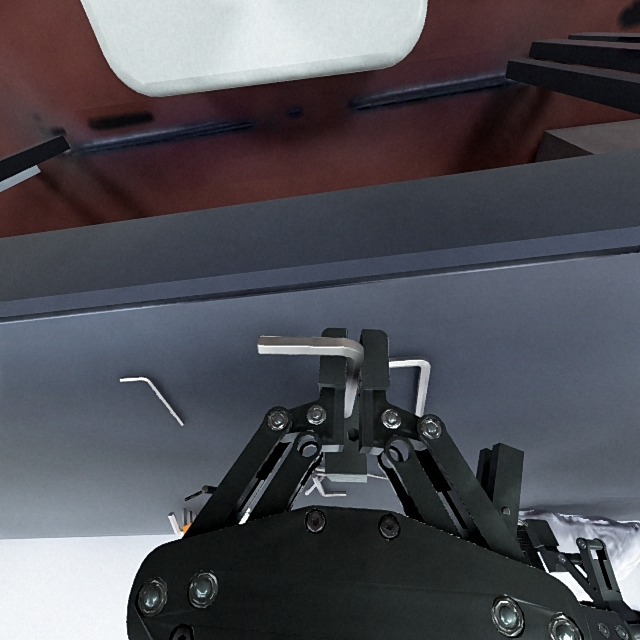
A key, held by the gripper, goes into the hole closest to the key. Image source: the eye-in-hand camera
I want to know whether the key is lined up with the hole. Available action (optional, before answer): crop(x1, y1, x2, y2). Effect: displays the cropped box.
crop(310, 360, 410, 460)
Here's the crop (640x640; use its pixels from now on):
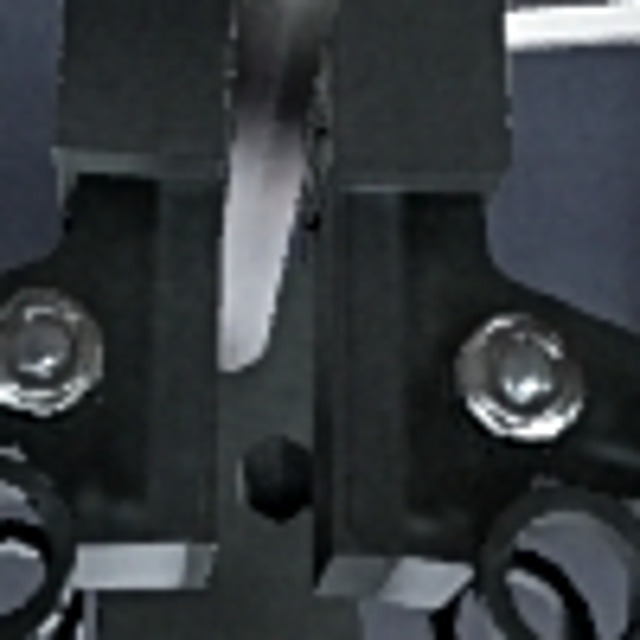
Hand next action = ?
Swing the key's back end 5° left, pivoting on its leading end. Move the key 0.0025 m right and 0.0040 m toward the bottom of the picture. Then slide it straight in.
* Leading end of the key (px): (229, 334)
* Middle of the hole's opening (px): (278, 478)
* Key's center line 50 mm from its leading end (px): (270, 79)
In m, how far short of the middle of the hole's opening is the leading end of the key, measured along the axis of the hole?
Can't tell exactly from nearly end-on: roughly 0.0210 to 0.0400 m. A look from the side would settle it.
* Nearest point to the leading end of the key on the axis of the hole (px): (267, 390)
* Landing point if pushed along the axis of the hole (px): (245, 429)
